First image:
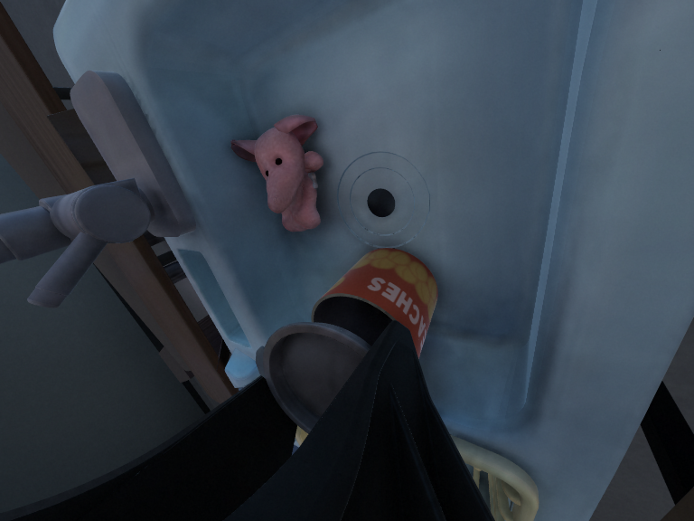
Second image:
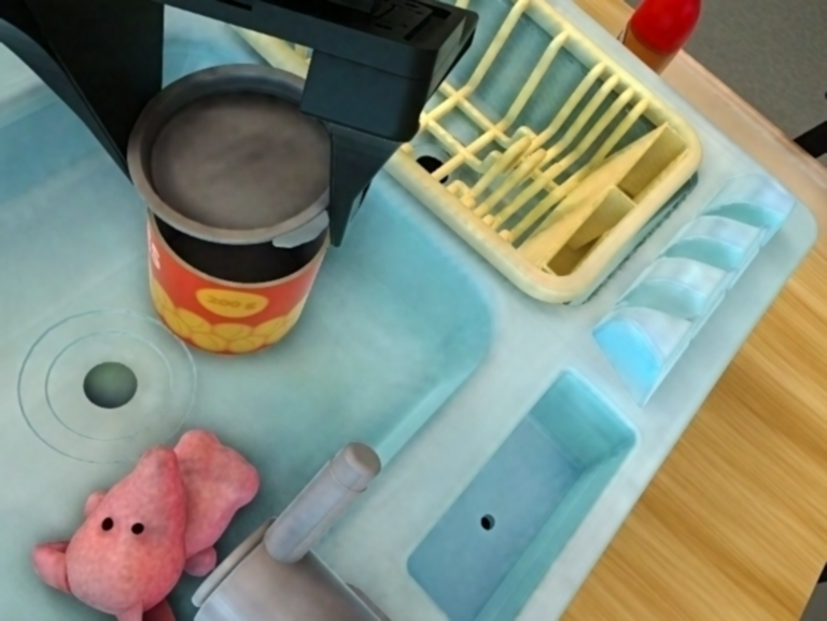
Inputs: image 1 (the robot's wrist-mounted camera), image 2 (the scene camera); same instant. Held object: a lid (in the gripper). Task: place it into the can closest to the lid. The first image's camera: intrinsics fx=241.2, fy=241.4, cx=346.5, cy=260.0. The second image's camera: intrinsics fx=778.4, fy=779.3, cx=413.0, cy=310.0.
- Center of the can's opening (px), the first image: (358, 341)
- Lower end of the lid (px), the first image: (333, 378)
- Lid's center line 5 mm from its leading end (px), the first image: (328, 386)
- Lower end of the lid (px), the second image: (244, 163)
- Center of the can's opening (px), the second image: (244, 208)
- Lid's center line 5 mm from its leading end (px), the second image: (243, 153)
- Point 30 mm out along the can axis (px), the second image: (255, 152)
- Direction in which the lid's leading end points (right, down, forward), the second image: [-0.10, 0.44, 0.89]
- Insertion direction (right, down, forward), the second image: [-0.30, 0.46, 0.84]
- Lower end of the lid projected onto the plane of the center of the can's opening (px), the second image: (235, 210)
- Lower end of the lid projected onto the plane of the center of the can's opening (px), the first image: (359, 337)
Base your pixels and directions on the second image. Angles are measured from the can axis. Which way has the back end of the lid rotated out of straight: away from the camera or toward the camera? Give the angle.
Toward the camera, 3°
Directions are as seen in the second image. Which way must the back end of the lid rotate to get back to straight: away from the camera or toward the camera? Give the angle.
Away from the camera, 3°
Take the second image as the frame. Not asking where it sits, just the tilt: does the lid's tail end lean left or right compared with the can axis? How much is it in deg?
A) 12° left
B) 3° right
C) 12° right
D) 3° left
A
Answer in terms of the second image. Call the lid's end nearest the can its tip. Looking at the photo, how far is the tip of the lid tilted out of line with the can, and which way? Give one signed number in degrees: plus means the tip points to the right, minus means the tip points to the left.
12°
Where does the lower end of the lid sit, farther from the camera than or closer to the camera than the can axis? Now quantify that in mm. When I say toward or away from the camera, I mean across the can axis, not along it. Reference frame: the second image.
Closer, 2 mm
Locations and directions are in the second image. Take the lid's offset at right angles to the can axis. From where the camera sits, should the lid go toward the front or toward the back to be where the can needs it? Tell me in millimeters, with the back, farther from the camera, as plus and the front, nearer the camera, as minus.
+2 mm
